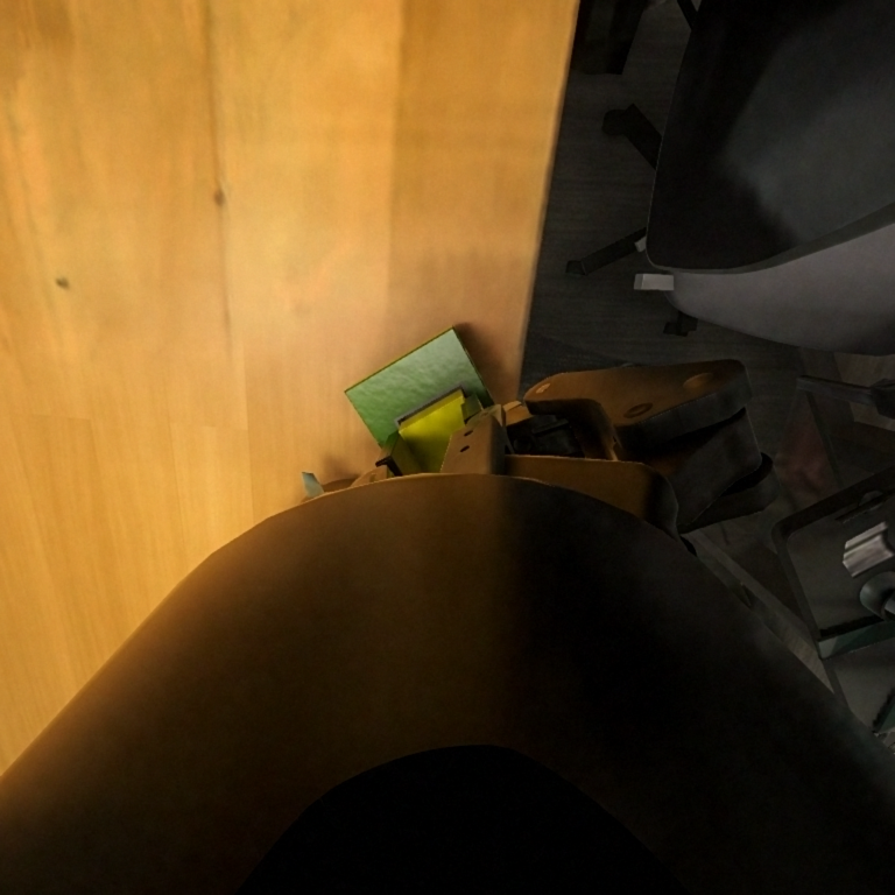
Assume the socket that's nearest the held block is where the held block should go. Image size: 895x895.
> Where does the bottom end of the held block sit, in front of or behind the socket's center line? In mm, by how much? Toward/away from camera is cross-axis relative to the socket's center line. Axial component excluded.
1 mm in front

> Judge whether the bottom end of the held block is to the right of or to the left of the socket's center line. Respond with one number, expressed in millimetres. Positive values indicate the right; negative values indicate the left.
0

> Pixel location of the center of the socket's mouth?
(443, 432)

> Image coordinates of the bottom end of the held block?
(443, 432)

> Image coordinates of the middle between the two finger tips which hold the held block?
(443, 433)

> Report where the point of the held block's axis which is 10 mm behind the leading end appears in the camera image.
(444, 439)

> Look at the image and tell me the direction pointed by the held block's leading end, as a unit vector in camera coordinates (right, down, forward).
[-0.02, -0.34, 0.94]

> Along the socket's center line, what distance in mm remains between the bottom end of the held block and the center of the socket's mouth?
1 mm

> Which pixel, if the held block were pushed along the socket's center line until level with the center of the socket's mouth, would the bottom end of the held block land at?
(443, 431)

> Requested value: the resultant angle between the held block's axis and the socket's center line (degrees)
2
